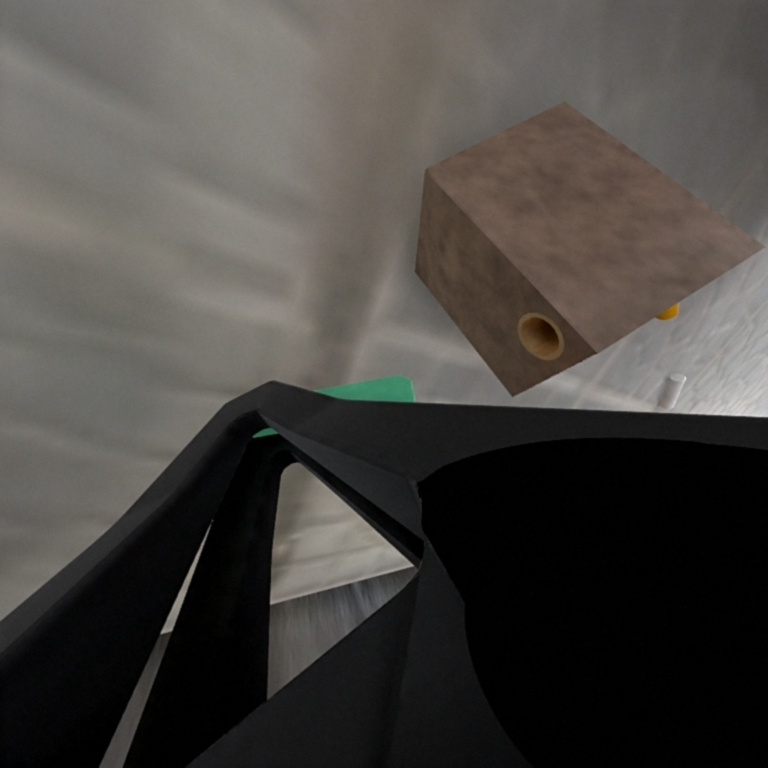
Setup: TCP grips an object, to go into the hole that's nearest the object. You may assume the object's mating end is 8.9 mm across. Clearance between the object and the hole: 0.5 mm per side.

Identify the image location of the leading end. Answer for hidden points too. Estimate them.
(412, 390)
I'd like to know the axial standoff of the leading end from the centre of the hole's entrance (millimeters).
30.8 mm
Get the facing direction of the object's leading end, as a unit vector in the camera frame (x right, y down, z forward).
[0.96, -0.18, -0.20]
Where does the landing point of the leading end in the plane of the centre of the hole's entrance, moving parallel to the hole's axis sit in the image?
(518, 328)
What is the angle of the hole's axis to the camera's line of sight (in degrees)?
52 degrees
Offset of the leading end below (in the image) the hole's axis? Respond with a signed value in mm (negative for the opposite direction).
-4.3
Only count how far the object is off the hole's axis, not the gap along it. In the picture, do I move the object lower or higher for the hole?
Move it lower in the picture.
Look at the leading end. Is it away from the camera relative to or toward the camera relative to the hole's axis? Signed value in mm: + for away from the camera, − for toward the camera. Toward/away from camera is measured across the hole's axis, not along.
4.0
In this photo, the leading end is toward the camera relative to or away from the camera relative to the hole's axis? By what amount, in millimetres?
away, 4.0 mm
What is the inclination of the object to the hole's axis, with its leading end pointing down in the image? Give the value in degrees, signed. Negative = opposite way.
21
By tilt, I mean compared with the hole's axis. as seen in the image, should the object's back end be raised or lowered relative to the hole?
it should be lowered.
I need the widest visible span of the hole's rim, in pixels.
44 px
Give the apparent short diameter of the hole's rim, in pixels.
31 px
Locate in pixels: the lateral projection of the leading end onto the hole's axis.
(426, 405)
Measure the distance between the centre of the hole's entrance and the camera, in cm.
6.8 cm
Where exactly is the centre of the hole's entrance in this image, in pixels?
(538, 337)
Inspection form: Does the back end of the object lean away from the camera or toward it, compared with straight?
The back end leans 16° away from the camera.
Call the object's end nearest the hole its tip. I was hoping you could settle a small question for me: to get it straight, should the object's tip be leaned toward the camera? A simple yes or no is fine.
No
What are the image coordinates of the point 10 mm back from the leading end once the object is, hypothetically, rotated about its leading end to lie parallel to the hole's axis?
(376, 412)
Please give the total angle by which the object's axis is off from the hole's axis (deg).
26 degrees
